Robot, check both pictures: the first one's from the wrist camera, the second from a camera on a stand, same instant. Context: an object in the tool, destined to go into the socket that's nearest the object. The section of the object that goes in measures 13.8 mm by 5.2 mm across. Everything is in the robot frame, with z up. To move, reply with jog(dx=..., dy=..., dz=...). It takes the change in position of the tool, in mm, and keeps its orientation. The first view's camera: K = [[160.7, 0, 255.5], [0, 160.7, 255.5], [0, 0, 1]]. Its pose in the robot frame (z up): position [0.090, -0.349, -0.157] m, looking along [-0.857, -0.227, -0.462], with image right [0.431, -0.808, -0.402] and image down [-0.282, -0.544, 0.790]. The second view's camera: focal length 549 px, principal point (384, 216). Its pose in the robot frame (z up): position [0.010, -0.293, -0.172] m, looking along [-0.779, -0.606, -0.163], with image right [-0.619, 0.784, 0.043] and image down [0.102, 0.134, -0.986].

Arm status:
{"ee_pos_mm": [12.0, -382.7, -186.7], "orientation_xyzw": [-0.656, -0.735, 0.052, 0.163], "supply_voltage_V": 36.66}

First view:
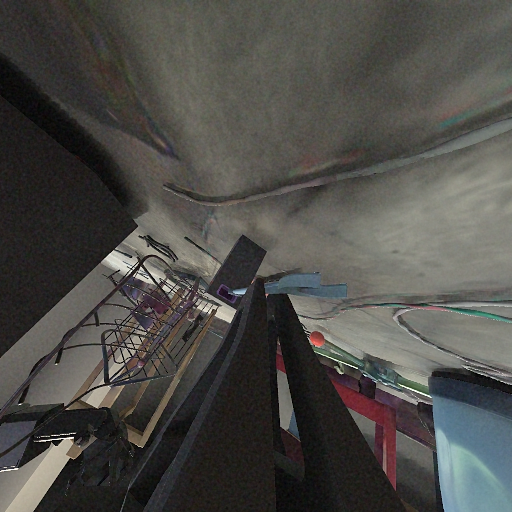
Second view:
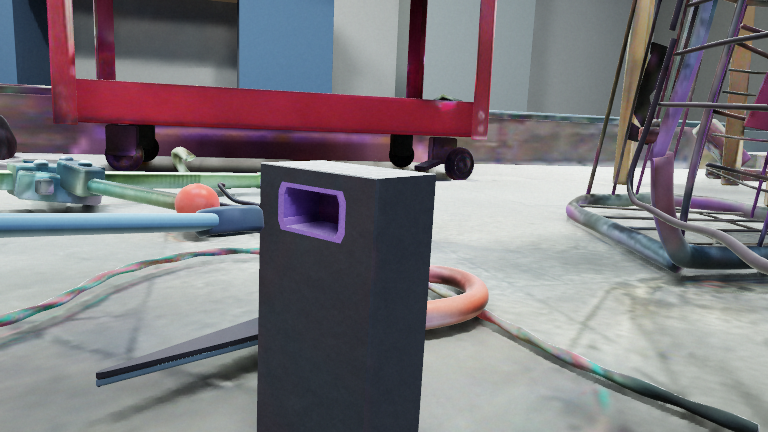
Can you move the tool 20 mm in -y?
jog(dx=0.0, dy=-20.0, dz=0.0)

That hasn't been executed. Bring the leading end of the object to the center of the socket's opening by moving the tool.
jog(dx=-14.8, dy=1.7, dz=1.0)
